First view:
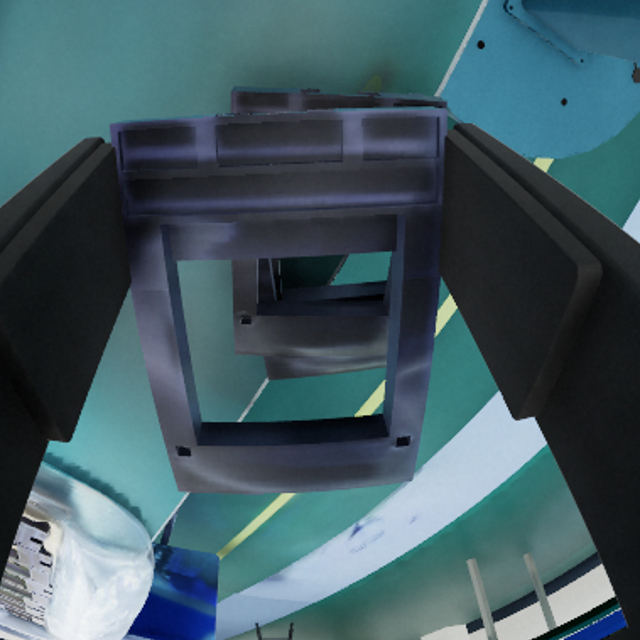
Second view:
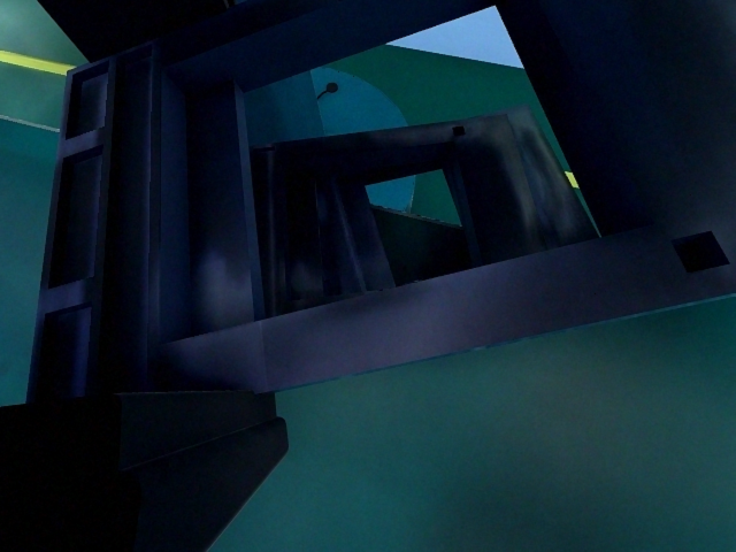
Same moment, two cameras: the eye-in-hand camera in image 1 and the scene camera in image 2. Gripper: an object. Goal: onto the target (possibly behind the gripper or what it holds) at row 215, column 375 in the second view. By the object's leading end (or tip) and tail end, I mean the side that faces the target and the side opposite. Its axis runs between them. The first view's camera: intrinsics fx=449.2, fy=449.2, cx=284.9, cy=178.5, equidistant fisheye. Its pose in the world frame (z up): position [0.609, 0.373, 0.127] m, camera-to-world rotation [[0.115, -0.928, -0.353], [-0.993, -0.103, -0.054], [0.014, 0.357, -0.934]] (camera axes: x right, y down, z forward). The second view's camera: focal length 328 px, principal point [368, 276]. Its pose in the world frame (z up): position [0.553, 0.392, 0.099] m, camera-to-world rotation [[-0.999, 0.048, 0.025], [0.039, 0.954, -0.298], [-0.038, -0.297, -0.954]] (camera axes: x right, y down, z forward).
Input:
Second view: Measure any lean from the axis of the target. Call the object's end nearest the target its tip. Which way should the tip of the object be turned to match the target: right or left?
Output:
Left
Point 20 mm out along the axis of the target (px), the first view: [339, 289]
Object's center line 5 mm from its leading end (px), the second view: [350, 142]
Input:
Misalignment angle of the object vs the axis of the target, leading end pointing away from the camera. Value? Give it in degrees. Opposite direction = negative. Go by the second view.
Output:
0.8
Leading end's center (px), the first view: [287, 328]
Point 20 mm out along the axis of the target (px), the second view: [374, 167]
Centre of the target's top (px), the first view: [330, 246]
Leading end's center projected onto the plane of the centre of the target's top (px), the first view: [285, 235]
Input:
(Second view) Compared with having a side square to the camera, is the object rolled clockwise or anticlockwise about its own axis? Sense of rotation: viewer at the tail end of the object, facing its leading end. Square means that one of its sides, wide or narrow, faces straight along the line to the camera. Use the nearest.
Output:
Clockwise
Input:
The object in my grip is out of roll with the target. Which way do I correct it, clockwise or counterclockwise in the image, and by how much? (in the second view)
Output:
Clockwise, by 4.4°.
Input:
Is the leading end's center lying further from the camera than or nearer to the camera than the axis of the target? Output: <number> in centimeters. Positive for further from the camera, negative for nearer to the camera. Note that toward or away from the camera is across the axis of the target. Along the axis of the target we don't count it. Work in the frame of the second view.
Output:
-1.22
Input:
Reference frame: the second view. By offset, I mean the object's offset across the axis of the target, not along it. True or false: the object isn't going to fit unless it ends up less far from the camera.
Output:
False
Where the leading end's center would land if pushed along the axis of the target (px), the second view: [369, 261]
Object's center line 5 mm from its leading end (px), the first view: [288, 342]
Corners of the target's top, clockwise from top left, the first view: [229, 90], [448, 100], [401, 355], [233, 355]
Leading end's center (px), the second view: [359, 166]
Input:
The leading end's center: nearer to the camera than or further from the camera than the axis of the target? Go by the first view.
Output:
Nearer
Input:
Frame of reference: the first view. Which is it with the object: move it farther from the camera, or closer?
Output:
Move it farther from the camera, 5.0 mm.
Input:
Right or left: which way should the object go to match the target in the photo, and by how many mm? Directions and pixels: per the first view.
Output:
Right, 11.4 mm
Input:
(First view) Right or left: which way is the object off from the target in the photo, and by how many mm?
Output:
Left, 11.4 mm
